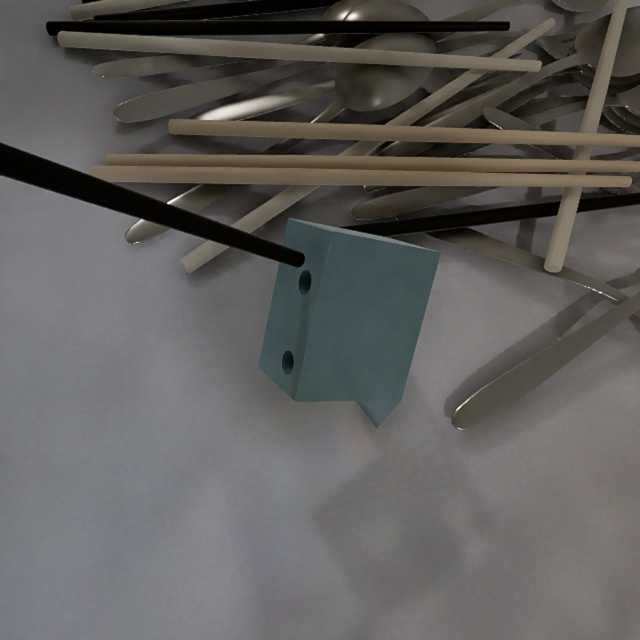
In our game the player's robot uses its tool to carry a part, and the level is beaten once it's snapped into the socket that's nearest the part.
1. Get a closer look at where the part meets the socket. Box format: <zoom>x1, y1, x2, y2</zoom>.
<zoom>210, 210, 350, 350</zoom>
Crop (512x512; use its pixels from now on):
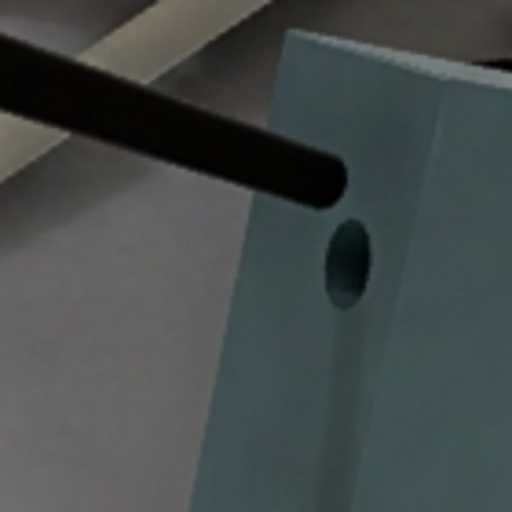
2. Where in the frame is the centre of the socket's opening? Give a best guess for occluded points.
(347,264)
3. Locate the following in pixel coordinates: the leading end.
(333,184)
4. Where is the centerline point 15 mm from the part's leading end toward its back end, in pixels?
(174,131)
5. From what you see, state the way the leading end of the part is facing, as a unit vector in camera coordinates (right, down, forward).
[0.73, 0.18, 0.66]
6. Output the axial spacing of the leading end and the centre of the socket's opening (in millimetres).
3.1
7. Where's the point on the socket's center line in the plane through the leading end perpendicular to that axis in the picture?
(312,259)
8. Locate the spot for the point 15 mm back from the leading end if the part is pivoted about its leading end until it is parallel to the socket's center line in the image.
(153,156)
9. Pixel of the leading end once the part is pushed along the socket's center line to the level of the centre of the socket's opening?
(368,190)
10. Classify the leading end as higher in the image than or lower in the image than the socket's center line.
higher
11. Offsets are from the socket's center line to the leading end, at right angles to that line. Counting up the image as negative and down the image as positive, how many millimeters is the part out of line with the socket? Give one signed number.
-5.9 mm
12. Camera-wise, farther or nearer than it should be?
Nearer
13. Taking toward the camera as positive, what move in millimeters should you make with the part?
-1.7 mm
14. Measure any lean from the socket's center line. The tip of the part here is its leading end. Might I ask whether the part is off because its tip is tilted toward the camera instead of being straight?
No
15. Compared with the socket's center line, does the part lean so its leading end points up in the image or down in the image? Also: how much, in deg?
8 degrees down
